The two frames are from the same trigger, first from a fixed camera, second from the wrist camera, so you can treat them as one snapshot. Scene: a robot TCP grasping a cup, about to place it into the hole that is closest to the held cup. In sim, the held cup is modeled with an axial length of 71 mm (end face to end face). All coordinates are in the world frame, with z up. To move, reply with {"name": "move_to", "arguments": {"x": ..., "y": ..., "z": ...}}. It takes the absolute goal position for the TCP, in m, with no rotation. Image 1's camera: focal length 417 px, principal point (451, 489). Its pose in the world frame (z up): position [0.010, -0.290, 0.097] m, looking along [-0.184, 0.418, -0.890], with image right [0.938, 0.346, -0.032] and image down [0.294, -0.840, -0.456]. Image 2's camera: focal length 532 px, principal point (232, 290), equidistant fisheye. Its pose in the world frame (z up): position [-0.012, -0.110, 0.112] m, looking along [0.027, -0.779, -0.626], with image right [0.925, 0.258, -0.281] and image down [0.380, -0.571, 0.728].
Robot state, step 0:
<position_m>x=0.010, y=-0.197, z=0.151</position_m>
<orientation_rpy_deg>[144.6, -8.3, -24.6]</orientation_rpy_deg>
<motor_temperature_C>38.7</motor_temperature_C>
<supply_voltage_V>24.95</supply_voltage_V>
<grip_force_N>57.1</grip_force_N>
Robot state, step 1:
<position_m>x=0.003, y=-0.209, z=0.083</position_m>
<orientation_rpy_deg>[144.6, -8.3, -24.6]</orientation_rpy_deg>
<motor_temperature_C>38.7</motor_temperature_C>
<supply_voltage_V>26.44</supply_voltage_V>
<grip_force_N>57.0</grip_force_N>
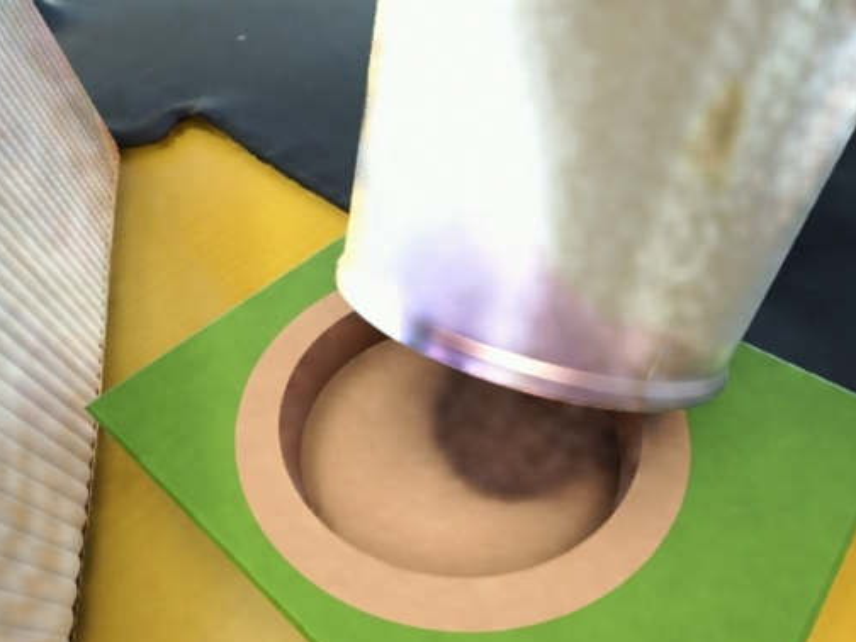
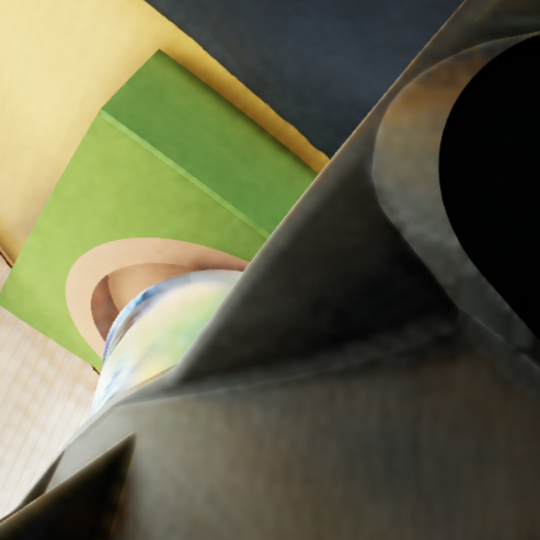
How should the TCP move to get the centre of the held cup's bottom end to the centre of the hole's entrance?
{"name": "move_to", "arguments": {"x": -0.006, "y": -0.221, "z": 0.069}}
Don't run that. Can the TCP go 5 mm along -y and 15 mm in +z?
{"name": "move_to", "arguments": {"x": 0.003, "y": -0.214, "z": 0.098}}
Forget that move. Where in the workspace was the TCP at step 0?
x=0.010, y=-0.197, z=0.151
